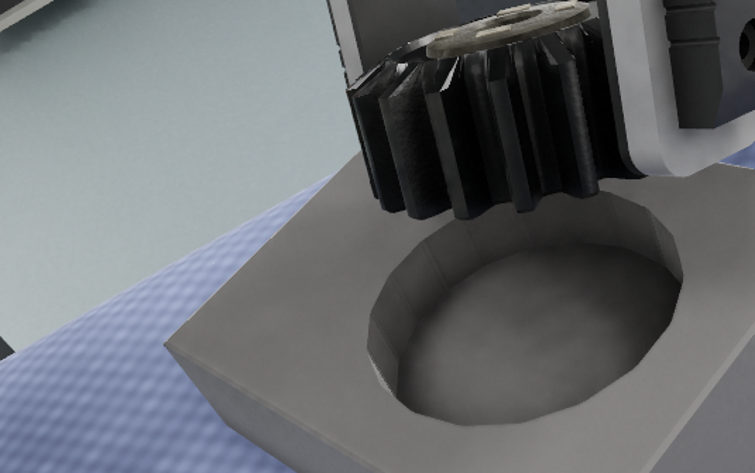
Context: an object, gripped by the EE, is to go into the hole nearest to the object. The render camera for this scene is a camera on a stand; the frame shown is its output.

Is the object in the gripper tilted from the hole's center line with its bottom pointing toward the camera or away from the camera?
Toward
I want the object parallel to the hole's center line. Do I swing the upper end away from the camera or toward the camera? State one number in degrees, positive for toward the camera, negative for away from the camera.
+20
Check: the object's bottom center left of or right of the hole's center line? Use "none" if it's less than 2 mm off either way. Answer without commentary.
Right
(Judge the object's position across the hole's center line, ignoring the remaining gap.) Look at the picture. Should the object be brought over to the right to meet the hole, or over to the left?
left
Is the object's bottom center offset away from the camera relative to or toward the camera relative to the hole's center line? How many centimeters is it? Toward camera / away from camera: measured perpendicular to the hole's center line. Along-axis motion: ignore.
Away, 0.84 cm
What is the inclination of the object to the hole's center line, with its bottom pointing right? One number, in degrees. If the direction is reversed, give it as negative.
-9
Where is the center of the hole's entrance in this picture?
[514, 296]
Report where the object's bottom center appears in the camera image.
[534, 161]
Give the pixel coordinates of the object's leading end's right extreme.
[702, 120]
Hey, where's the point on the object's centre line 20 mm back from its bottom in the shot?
[508, 37]
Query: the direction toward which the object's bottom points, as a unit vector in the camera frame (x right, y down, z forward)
[0.27, 0.91, 0.32]
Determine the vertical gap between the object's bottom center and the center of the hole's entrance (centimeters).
1.77 cm
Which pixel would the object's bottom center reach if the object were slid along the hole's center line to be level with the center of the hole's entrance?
[564, 240]
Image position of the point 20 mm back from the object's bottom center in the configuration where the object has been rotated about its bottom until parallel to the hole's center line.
[494, 59]
